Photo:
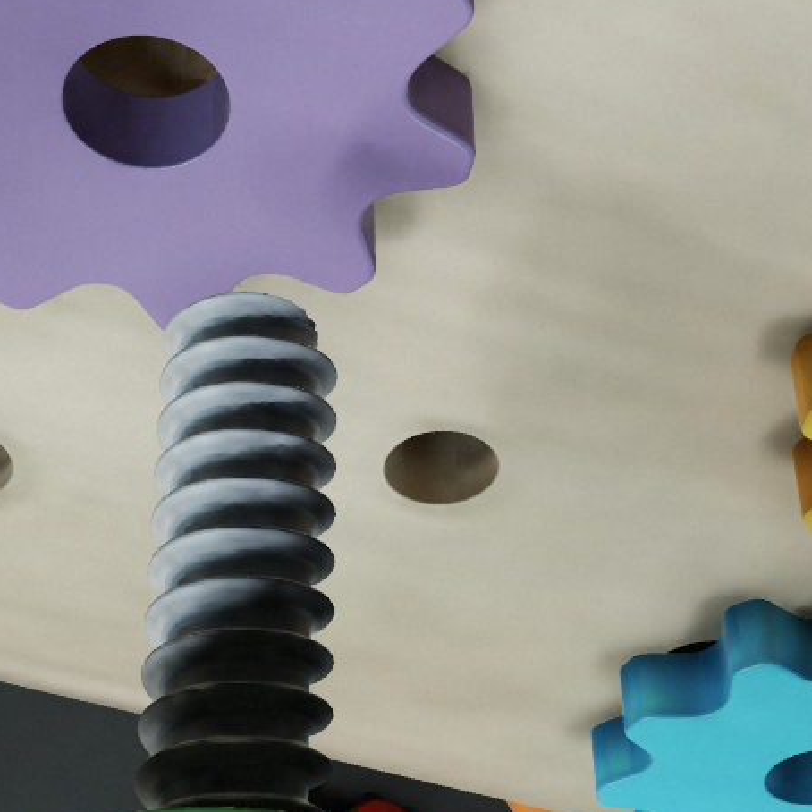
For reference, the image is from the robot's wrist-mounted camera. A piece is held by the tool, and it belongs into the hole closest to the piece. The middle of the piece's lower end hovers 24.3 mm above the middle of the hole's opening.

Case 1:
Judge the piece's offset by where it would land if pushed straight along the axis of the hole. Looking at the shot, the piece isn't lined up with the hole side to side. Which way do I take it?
Left

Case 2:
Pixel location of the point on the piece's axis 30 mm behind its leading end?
[226, 694]

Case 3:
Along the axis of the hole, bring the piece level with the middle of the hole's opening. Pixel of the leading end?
[247, 108]

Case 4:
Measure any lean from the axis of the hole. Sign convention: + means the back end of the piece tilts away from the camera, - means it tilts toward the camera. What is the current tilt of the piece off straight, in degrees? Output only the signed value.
+3

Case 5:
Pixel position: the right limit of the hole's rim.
[230, 110]

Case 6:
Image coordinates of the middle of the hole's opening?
[146, 104]

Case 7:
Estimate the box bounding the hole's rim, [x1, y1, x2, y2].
[62, 37, 229, 168]

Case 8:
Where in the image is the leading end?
[241, 336]

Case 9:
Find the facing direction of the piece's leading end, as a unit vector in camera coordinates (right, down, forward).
[0.02, -0.87, 0.49]
